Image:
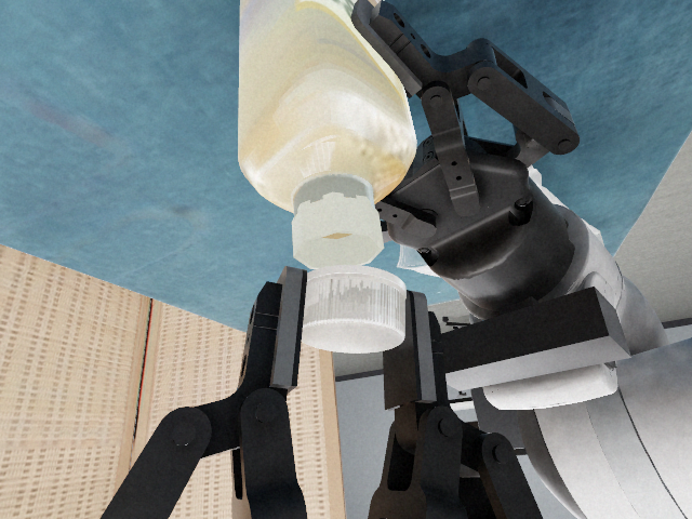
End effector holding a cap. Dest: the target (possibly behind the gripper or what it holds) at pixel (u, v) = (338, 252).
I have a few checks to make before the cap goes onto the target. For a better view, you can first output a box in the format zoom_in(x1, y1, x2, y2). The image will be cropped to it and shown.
zoom_in(260, 200, 430, 370)
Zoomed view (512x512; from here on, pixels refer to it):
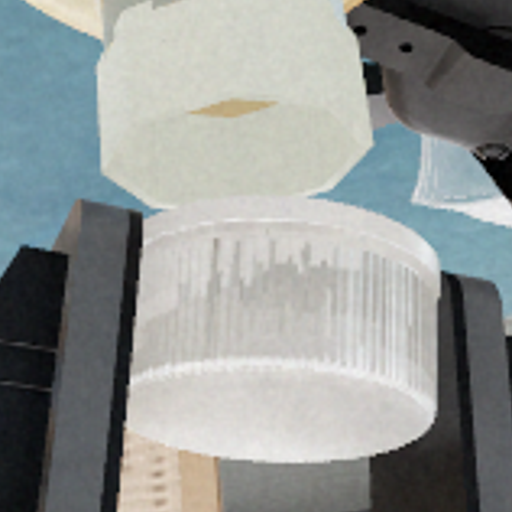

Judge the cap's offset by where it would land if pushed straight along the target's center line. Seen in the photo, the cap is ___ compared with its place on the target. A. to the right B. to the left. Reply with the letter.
A

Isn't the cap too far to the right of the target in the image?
Yes

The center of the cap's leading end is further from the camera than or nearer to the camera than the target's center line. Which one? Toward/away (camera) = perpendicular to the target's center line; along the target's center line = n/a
further

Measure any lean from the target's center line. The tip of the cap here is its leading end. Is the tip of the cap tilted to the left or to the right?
The tip is tilted to the right.

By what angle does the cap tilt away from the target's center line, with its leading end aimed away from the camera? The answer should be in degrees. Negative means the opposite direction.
2.9
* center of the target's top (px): [236, 159]
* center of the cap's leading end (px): [276, 267]
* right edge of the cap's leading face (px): [439, 271]
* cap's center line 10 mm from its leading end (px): [273, 351]
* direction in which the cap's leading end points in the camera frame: [0.05, -0.88, 0.47]
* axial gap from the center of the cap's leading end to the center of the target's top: 11.8 mm
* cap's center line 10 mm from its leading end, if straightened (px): [286, 352]
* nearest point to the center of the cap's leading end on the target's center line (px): [246, 254]
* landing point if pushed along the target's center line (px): [266, 174]
